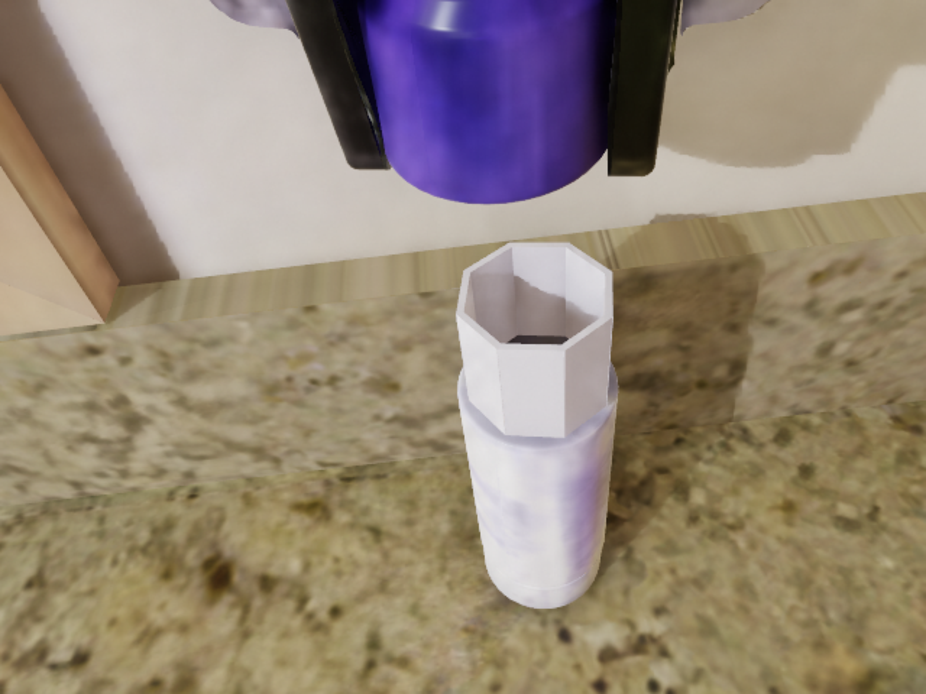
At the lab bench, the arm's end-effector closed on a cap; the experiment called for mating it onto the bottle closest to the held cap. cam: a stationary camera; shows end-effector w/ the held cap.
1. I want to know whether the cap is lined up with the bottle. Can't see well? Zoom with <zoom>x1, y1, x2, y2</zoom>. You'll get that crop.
<zoom>310, 0, 880, 570</zoom>
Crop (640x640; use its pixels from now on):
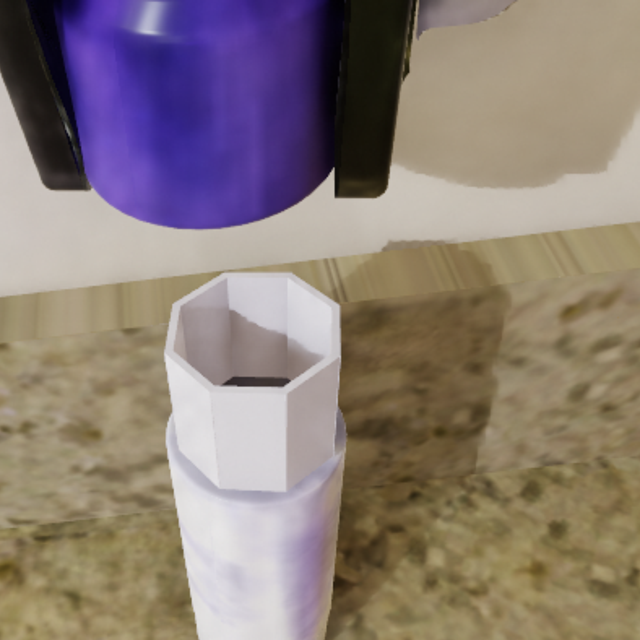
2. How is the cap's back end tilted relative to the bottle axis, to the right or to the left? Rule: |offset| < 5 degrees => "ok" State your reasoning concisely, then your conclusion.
Bottom at (210, 154)
20 mm back along its center line: (200, 16)
If it were straight, that would be at (200, 15)
The difference has a component of 0.3 px to the left
At about 8.02 px/mm, that's 0.3 / 8.02 = 0.0 mm
Its back end leans asin(0.0 / 20) = 0° that way
Final answer: ok
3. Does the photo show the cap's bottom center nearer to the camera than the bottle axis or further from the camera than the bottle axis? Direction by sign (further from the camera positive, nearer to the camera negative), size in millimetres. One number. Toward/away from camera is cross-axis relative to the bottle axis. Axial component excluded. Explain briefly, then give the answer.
Bottom at (210, 154), bottle at (251, 329)
Gap along the axis ≈ 33.8 mm
Pushed straight on, it lands at (223, 324)
Its miss has a component of 6.9 px further from the camera
Scale that way ≈ 4.08 px/mm
Offset = 6.9 / 4.08 = 1.7 mm
Final answer: 1.7
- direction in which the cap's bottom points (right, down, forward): [0.10, 0.65, 0.76]
